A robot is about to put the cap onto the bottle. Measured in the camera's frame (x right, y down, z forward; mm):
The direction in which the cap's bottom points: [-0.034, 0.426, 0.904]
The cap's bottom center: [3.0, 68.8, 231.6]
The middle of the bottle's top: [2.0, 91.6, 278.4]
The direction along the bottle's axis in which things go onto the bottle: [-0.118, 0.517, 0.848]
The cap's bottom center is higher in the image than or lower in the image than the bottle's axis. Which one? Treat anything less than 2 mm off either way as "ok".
lower
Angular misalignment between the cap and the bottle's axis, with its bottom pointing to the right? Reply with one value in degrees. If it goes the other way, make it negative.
5
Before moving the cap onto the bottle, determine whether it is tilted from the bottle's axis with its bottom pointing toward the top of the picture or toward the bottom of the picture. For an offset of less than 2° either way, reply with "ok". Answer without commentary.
up
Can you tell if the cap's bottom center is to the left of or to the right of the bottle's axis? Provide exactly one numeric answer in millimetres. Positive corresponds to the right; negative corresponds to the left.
-5.1
